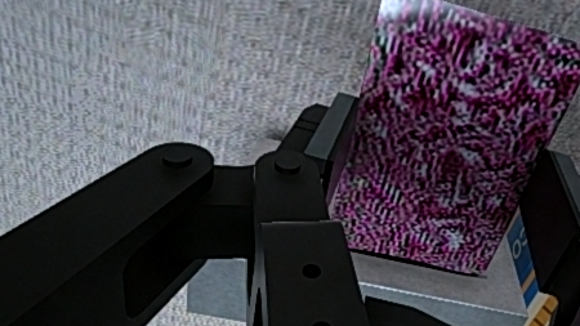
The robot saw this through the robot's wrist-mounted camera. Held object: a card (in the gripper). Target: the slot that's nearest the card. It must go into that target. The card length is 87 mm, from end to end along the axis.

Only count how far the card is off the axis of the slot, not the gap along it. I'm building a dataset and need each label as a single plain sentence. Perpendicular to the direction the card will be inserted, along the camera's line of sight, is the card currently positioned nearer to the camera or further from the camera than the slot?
It is positioned nearer to the camera.
